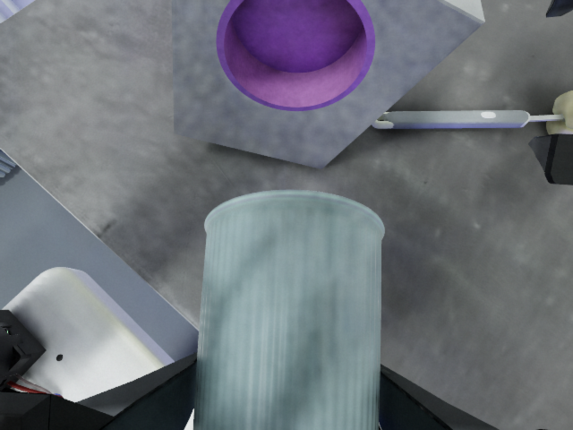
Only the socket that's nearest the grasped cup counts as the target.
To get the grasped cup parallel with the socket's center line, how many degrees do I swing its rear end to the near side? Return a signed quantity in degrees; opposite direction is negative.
-8
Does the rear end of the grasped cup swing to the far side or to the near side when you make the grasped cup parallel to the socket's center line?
Far side
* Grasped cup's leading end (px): (292, 233)
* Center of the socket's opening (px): (294, 59)
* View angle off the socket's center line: 43°
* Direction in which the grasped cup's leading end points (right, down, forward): [0.05, -0.90, 0.44]
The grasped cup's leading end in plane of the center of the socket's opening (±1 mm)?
No
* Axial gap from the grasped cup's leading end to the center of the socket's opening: 108 mm
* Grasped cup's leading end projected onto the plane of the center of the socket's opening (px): (302, 59)
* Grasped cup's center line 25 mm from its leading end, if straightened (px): (289, 287)
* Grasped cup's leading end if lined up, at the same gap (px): (282, 233)
